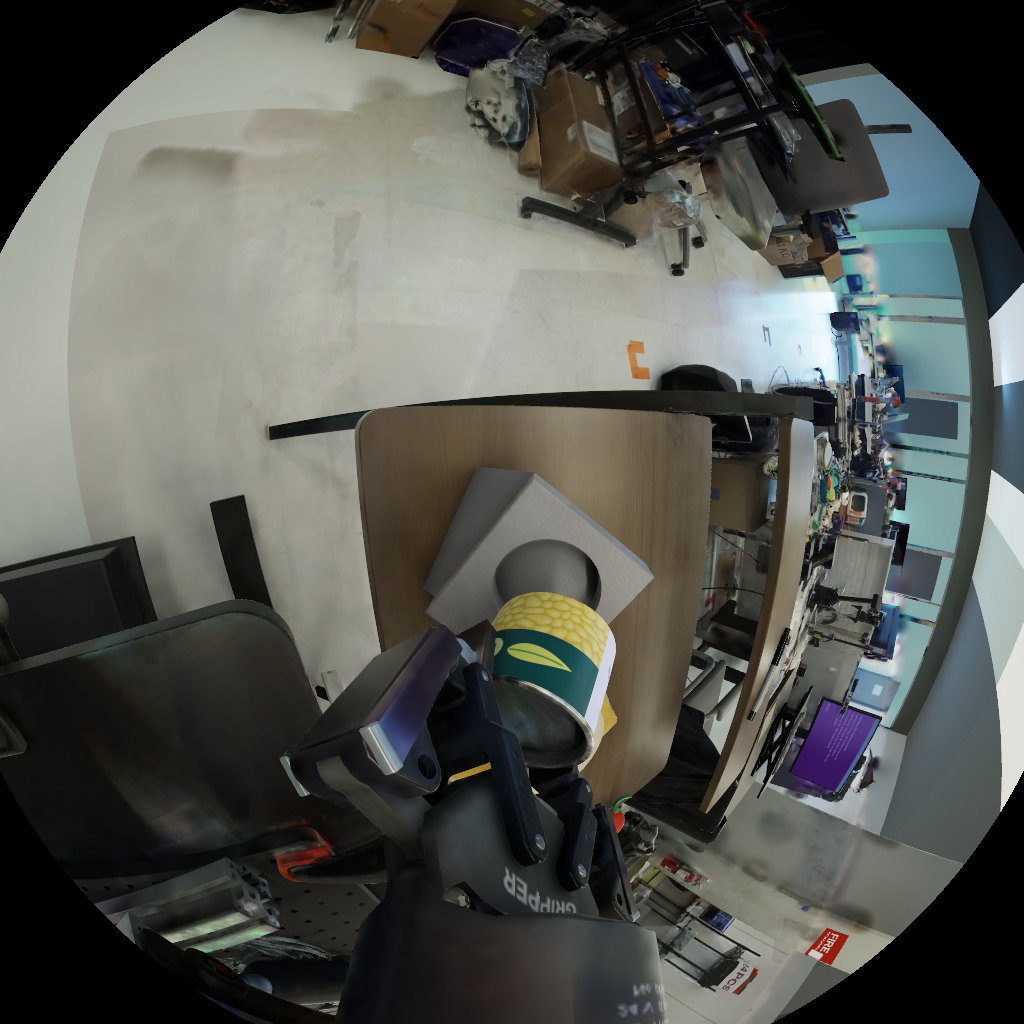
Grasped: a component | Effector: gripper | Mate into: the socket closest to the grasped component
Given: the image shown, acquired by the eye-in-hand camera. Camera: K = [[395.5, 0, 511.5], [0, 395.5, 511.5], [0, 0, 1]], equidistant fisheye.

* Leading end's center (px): [554, 641]
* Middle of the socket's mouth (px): [546, 591]
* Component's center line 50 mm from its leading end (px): [519, 718]
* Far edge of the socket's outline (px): [546, 637]
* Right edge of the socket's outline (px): [601, 591]
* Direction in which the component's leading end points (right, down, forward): [0.36, -0.42, 0.83]
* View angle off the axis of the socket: 26°
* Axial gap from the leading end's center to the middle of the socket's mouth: 37.2 mm
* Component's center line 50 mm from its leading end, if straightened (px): [553, 708]
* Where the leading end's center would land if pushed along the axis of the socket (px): [554, 607]
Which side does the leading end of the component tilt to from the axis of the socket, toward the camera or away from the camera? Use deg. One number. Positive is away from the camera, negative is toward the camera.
-11
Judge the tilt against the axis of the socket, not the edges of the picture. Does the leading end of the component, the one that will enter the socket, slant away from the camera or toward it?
toward
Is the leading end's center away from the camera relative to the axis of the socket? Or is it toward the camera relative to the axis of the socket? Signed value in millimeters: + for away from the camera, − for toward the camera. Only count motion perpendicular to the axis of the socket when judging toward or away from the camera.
+10.4
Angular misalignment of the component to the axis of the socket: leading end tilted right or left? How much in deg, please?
Right, 16°
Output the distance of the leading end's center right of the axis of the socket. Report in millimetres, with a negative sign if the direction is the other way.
+4.4
